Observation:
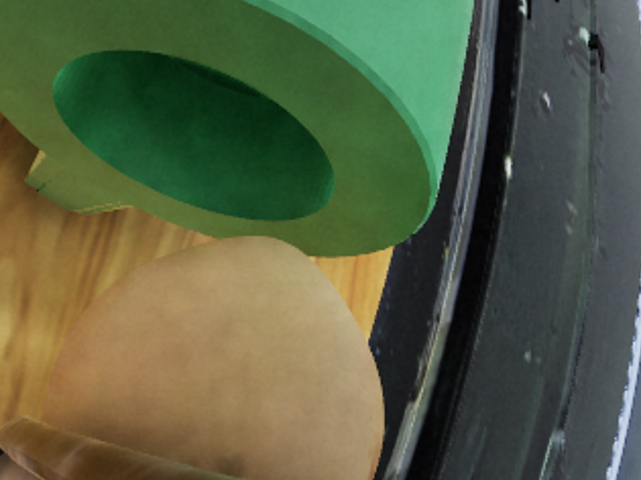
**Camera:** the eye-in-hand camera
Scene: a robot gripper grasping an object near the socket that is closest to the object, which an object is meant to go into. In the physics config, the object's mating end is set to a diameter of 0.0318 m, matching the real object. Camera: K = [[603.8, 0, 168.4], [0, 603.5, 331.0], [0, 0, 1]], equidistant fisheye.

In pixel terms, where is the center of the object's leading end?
(279, 244)
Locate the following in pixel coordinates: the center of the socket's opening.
(189, 147)
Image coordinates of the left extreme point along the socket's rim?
(53, 101)
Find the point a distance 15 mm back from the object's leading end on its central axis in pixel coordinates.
(227, 384)
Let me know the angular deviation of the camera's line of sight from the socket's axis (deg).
64.0
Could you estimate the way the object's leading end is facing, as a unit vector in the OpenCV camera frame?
[0.37, -0.92, 0.14]
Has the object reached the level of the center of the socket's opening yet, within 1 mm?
no
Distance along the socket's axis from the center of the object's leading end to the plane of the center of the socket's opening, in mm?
8 mm
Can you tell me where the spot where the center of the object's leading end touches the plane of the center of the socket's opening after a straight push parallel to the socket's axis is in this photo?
(302, 179)
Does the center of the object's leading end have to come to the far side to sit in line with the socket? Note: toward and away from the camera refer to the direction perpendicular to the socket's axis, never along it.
yes
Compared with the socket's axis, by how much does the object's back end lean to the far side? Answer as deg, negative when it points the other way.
1.2
